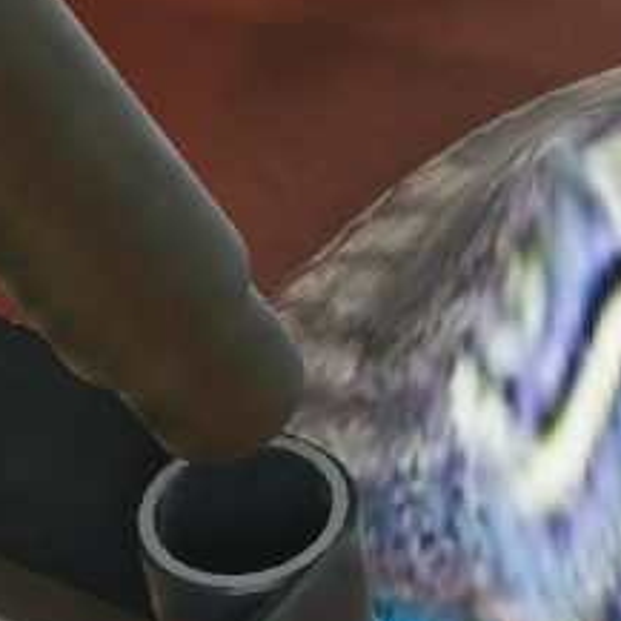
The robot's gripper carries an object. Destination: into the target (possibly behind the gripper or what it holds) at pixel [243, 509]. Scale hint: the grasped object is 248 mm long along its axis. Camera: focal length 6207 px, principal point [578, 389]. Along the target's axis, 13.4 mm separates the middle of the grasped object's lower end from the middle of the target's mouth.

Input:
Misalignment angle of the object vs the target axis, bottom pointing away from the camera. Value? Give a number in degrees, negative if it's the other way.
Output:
16
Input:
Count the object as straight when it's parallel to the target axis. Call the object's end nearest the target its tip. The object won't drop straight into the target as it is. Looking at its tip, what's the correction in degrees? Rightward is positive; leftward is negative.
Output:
-15°
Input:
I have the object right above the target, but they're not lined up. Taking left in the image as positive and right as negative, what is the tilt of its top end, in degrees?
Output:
15°
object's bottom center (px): [226, 391]
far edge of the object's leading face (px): [206, 321]
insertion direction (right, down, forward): [0.10, 0.71, 0.70]
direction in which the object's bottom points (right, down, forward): [0.30, 0.43, 0.85]
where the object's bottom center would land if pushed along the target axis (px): [249, 507]
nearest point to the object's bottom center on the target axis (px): [220, 393]
